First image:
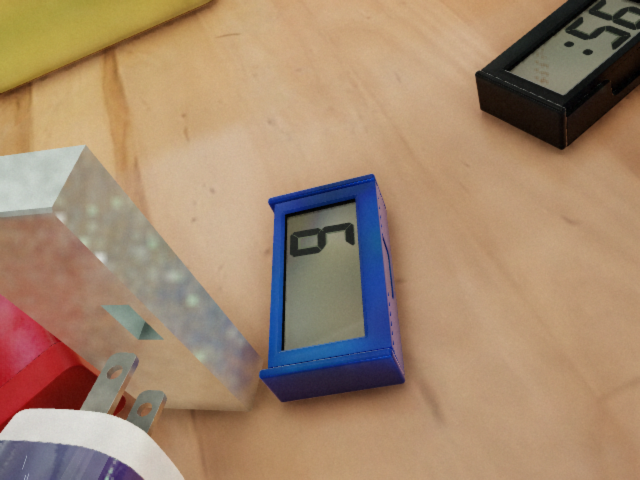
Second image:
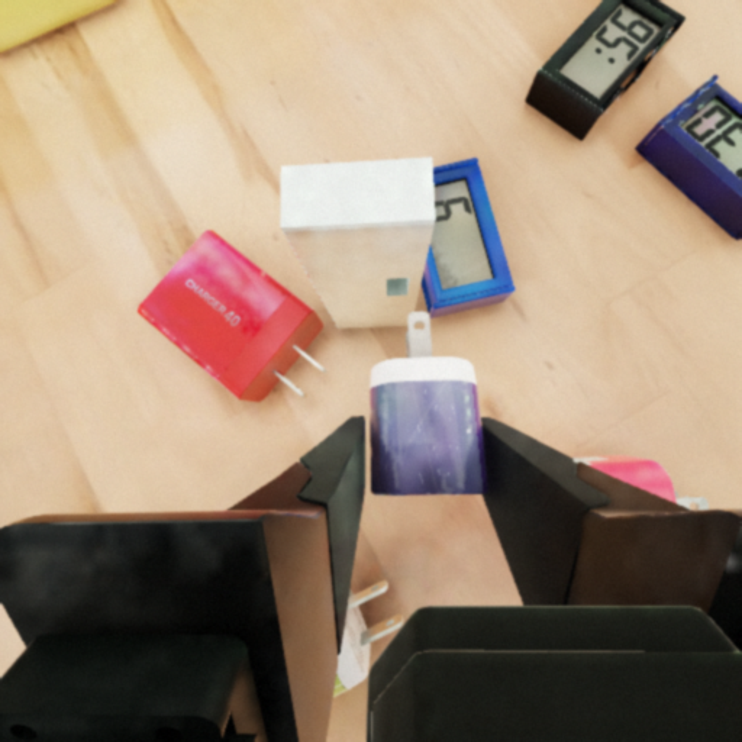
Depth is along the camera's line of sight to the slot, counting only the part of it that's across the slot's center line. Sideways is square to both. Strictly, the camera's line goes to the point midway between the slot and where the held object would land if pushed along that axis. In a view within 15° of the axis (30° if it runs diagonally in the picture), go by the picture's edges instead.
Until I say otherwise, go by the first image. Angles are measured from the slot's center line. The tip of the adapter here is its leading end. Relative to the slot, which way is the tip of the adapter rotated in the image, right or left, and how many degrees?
Right, 6 degrees
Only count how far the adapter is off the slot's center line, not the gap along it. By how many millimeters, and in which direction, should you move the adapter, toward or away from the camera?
3 mm away from the camera
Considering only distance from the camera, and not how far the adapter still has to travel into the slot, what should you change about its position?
Move it farther from the camera
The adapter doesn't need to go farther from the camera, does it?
Yes, it does.
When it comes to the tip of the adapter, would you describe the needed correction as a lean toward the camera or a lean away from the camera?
Toward
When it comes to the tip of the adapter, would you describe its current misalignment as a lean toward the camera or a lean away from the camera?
Away
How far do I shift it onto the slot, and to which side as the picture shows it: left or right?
5 mm to the left
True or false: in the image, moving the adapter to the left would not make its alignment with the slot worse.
True
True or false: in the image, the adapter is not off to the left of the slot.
True
